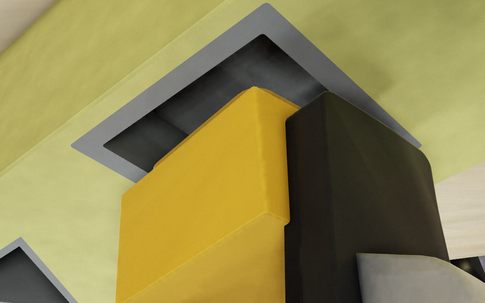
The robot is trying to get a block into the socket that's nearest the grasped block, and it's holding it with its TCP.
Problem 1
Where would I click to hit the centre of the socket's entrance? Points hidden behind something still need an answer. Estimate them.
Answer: (248, 145)
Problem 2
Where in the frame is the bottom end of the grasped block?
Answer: (260, 159)
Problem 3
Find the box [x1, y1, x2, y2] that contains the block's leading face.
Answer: [145, 79, 379, 219]
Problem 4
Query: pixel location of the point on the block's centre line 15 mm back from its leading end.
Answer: (268, 241)
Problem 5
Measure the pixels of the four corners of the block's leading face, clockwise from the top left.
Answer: (145, 170), (253, 79), (379, 148), (266, 219)
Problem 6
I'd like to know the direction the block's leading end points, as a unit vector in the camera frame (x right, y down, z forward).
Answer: [-0.03, -0.81, 0.59]
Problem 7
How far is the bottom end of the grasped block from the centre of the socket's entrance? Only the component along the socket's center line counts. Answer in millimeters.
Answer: 1.2 mm
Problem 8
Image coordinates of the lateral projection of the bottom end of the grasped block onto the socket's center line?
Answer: (248, 151)
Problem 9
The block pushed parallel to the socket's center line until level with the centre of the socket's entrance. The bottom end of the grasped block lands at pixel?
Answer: (260, 153)
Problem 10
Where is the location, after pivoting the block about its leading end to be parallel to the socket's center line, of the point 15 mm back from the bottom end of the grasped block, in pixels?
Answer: (268, 239)
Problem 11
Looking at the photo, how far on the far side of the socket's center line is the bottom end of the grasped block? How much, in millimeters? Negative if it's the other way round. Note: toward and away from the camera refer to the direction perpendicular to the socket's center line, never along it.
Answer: 2.2
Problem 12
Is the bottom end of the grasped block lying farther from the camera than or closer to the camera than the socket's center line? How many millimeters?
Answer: 2.2 mm farther
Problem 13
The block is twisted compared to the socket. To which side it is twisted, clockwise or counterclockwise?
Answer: Counterclockwise
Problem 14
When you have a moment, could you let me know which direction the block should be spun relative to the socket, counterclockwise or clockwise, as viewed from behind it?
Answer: Clockwise
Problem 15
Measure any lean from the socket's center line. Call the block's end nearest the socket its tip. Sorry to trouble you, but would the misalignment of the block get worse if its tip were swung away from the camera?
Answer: No
